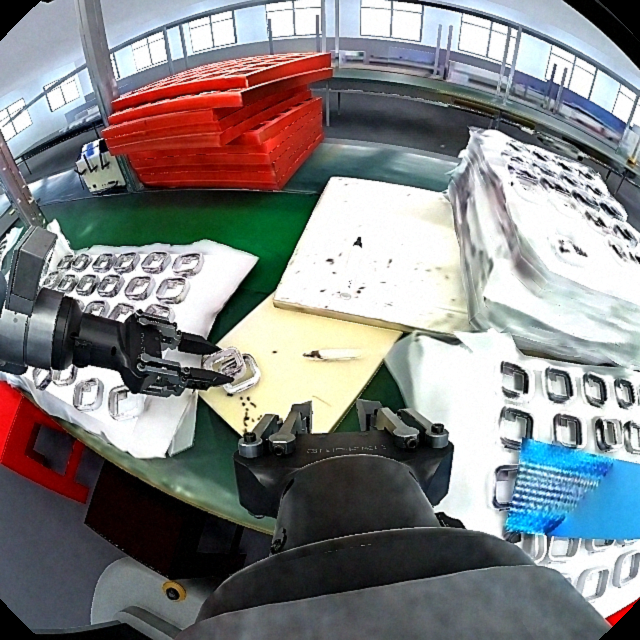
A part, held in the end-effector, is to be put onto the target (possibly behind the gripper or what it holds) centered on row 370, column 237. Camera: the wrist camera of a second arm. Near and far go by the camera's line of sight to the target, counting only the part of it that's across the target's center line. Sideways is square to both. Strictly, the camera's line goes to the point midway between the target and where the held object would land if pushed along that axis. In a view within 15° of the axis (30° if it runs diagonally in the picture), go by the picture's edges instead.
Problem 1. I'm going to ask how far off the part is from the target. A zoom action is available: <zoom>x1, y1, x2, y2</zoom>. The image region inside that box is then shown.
<zoom>190, 340, 300, 450</zoom>
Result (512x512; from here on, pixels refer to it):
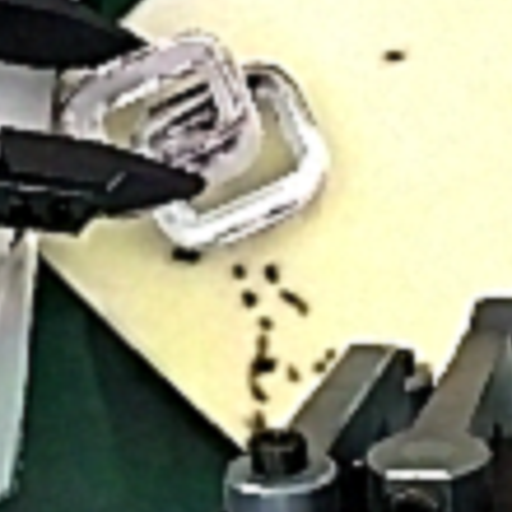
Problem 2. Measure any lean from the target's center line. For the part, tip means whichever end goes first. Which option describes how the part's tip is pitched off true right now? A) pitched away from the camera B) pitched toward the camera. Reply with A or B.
B
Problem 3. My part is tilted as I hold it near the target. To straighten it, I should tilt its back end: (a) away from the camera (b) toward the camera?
b
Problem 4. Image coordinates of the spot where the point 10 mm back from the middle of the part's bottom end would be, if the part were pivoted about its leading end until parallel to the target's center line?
(154, 116)
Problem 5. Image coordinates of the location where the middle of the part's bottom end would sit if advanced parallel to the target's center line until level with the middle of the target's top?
(176, 150)
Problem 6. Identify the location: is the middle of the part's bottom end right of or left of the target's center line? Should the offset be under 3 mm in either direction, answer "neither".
left
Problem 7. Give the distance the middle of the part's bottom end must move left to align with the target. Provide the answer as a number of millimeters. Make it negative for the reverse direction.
-11.8
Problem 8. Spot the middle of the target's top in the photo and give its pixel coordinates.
(223, 142)
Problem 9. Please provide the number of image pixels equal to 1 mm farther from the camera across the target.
3.3
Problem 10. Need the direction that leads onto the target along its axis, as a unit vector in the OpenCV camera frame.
[0.02, 0.58, 0.81]
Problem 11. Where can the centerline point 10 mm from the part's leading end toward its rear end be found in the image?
(152, 113)
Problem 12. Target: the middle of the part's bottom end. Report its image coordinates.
(165, 134)
